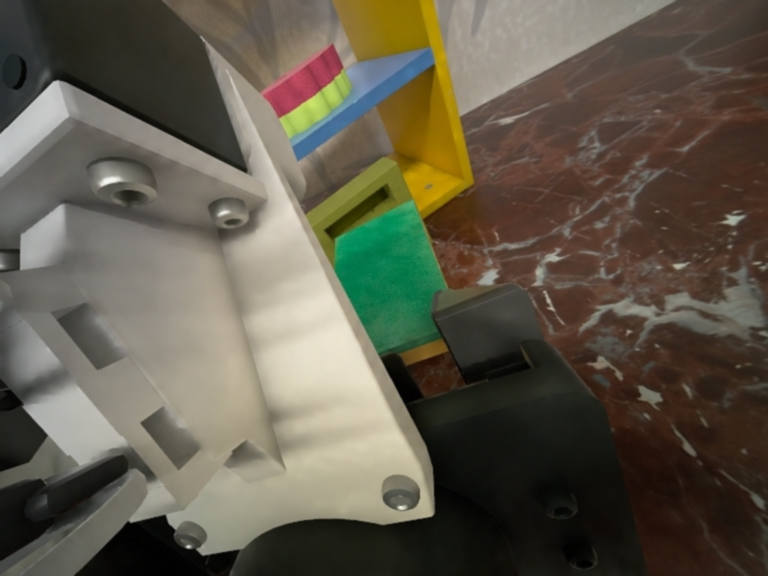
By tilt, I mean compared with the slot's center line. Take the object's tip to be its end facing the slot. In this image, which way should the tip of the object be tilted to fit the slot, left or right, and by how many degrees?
Left, 17 degrees
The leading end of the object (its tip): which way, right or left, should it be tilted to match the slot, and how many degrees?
Left, 17°
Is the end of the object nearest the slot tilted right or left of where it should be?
right
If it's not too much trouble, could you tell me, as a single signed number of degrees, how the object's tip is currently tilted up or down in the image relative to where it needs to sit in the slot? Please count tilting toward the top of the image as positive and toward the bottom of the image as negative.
+9°
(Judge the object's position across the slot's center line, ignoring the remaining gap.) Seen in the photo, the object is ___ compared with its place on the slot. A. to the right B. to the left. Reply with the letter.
A
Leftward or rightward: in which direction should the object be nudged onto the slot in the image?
Leftward
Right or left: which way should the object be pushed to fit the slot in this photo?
It should be pushed to the left.
